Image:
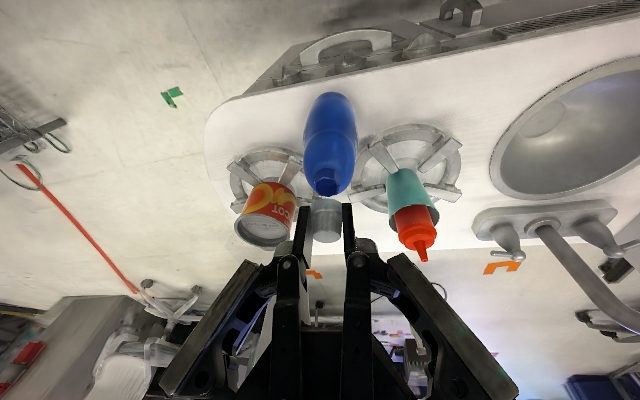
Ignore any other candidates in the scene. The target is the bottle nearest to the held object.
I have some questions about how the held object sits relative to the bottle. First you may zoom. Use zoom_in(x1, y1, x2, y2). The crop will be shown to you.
zoom_in(280, 140, 380, 240)
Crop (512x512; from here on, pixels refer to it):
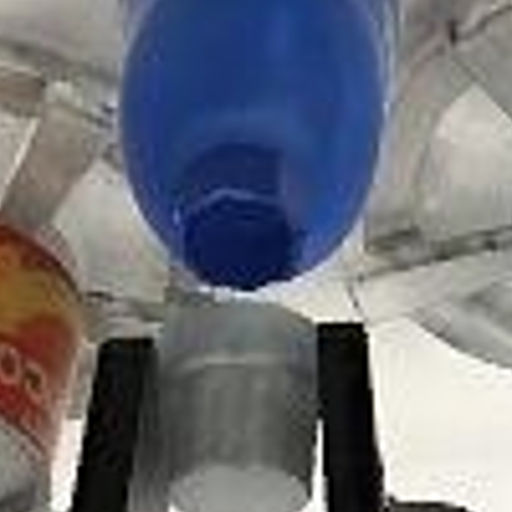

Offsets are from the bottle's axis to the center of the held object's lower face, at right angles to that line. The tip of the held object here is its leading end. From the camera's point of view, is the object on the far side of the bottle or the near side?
The far side

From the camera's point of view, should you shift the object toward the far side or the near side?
The near side

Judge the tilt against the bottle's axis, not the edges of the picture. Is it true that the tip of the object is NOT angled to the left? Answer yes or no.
no

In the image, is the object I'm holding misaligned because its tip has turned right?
No

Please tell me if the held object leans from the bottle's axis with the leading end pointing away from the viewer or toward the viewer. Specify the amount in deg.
toward, 10°
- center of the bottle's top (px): [237, 242]
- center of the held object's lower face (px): [241, 348]
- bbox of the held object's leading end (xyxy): [155, 296, 329, 395]
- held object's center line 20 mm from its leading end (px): [239, 474]
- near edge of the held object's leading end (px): [247, 296]
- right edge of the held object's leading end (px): [328, 352]
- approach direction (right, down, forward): [0.08, -0.68, 0.73]
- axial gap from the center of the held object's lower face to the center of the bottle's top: 10.8 mm
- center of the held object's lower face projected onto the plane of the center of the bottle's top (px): [245, 297]
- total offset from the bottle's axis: 10.6 mm
